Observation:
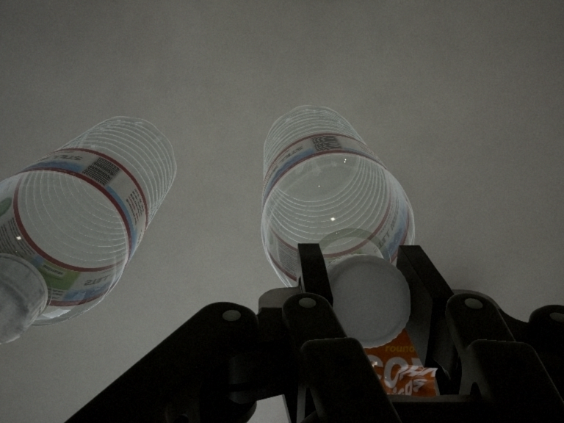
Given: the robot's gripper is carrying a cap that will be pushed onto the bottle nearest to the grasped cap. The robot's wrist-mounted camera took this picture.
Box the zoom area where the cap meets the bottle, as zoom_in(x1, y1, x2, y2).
zoom_in(250, 190, 450, 390)
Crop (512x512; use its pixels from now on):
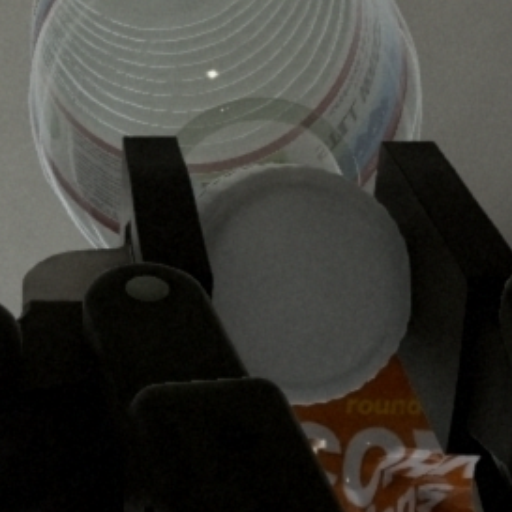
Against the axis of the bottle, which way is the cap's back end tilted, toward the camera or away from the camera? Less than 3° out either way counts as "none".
toward
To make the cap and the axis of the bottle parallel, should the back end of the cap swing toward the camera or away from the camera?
away
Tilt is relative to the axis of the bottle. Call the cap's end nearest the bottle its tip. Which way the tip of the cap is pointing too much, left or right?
It points too much to the left.
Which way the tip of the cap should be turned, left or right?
It should be turned to the right.
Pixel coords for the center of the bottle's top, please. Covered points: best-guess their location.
(256, 198)
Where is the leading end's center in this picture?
(276, 274)
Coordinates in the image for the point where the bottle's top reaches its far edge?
(285, 286)
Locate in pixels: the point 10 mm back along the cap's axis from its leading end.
(291, 281)
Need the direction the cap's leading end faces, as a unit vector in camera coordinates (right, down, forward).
[-0.03, 0.08, 1.00]
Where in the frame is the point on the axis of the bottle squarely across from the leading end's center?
(280, 272)
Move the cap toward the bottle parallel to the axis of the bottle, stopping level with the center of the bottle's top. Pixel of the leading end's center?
(252, 200)
